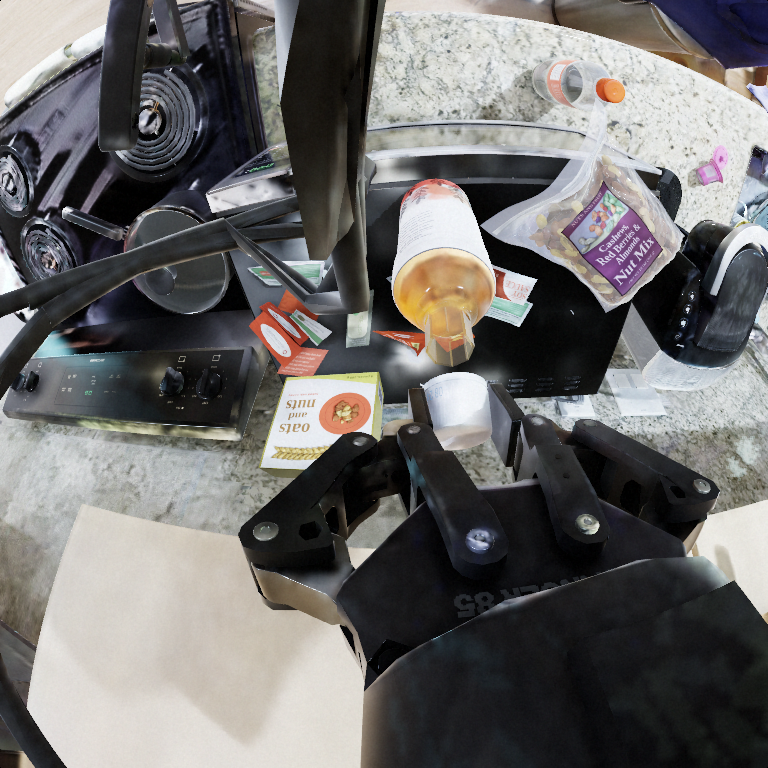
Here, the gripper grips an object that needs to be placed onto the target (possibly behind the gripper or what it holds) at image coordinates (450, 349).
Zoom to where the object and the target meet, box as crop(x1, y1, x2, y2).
crop(380, 300, 540, 460)
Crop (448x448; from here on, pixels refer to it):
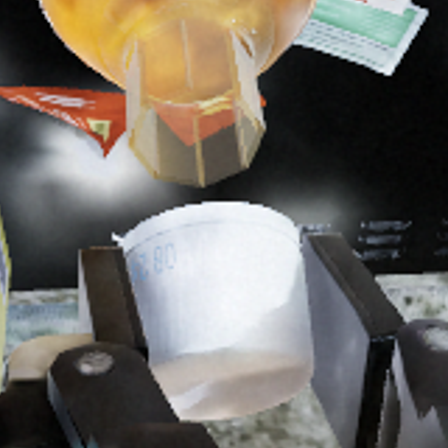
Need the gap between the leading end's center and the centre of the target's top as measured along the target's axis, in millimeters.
28.8
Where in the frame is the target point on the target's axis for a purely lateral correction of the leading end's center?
[209, 255]
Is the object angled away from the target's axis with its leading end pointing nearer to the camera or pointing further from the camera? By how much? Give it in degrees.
12° nearer
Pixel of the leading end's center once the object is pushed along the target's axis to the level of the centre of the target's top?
[194, 135]
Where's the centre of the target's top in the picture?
[196, 139]
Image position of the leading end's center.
[207, 252]
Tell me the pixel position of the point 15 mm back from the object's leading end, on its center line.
[216, 334]
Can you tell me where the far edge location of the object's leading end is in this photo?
[212, 294]
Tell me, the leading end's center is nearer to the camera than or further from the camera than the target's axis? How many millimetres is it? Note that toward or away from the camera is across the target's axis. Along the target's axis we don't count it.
0.9 mm nearer
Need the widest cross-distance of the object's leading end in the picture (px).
185
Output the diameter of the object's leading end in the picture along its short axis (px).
90
